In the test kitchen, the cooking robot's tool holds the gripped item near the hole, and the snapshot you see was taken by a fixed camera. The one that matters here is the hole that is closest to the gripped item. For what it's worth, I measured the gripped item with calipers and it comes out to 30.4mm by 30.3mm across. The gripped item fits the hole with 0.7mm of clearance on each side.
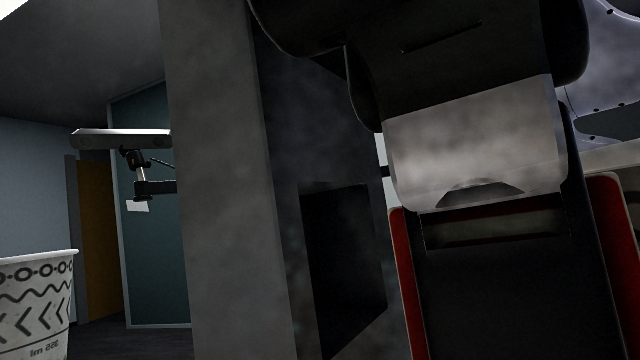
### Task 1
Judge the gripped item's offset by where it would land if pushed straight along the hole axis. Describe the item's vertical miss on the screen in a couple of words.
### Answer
Too far down
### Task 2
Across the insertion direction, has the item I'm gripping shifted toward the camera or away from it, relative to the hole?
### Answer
It has shifted away from the camera.
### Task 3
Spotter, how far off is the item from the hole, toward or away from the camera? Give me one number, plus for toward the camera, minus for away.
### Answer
-4.2 mm
